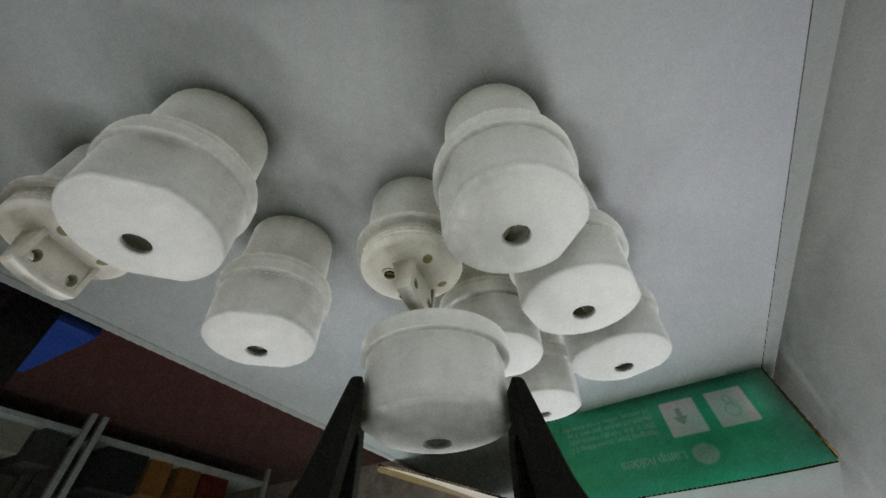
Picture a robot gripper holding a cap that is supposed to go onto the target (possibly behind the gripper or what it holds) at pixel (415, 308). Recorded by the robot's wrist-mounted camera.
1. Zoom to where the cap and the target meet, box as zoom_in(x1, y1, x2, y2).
zoom_in(320, 210, 590, 480)
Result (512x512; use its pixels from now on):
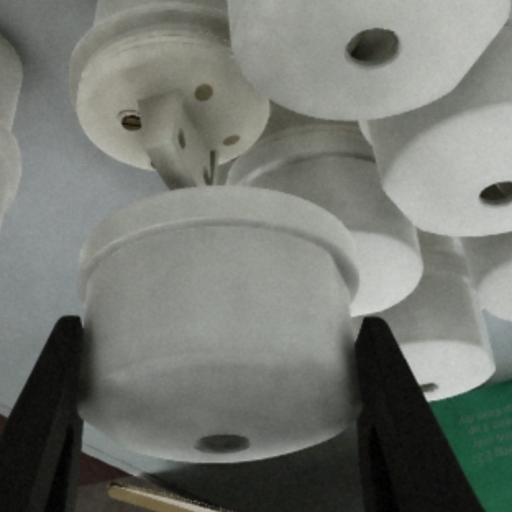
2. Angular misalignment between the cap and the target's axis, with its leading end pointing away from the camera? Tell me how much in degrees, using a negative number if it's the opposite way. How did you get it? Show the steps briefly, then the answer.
If it were straight, the cap would be seen about 60° from end-on
It's seen about 61° from end-on
Its tail end leans 61 - 60 = 1° farther from the camera, so its leading end points closer to the camera
Answer: -1
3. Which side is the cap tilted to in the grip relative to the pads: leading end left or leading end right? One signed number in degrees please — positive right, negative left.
-1
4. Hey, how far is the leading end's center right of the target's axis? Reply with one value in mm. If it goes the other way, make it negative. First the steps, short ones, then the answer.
Leading end at (218, 263), target at (181, 186)
Gap along the axis ≈ 18.3 mm
Pushed straight on, it lands at (217, 182)
Its miss has a component of 36.1 px right
Scale that way ≈ 4.93 px/mm
Offset = 36.1 / 4.93 = 7.3 mm
Answer: 7.3
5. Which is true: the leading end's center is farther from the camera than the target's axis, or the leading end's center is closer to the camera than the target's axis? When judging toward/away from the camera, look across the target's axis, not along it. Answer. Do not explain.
Closer
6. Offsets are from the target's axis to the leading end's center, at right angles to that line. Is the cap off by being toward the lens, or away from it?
Toward the lens, 1.1 mm.
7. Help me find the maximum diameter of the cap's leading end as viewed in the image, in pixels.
275 px
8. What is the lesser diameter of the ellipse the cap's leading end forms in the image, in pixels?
139 px
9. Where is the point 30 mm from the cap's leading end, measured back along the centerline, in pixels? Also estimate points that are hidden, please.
(222, 436)
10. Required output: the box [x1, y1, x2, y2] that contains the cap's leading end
[80, 184, 355, 324]
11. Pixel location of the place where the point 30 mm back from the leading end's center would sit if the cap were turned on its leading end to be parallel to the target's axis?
(221, 435)
